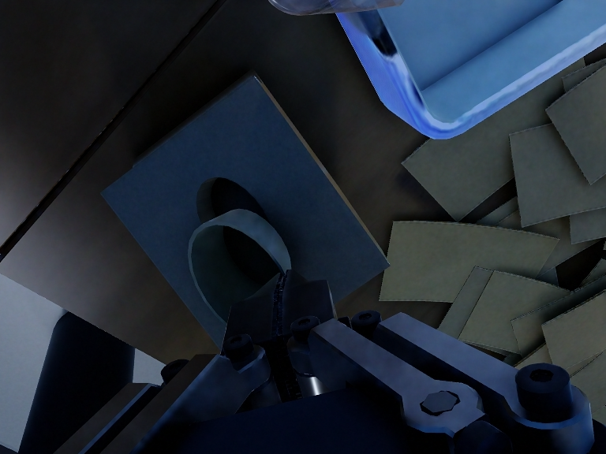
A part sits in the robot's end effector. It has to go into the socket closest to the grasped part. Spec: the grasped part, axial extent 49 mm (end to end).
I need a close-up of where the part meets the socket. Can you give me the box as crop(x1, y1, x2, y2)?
crop(160, 120, 390, 350)
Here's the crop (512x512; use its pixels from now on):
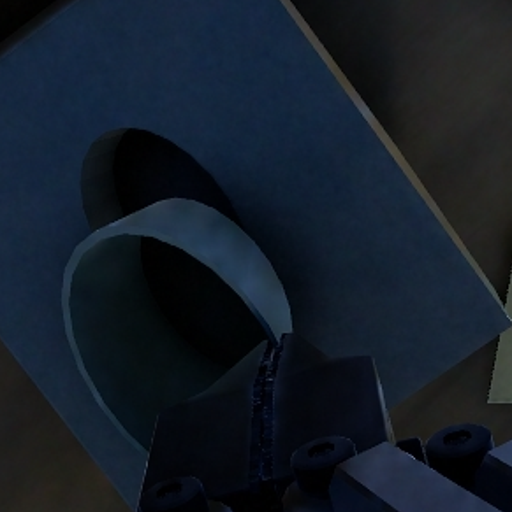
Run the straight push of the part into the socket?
No. Tilt the part's rear end 3° up in the image, pivoting on its leading end. Move the part 10 mm left and 9 mm up in the image. Then slide it straight in.
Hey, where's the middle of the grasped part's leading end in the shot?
[215, 286]
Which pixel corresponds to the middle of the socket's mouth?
[167, 230]
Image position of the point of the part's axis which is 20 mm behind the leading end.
[203, 315]
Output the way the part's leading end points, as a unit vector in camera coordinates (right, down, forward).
[0.02, -0.20, 0.98]
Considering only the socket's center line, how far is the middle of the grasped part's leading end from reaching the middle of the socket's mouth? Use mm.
Can't tell exactly when looking along the axis: about 4 to 28 mm. A side view would settle it.
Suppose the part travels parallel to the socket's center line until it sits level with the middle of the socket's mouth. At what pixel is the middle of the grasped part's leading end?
[221, 277]
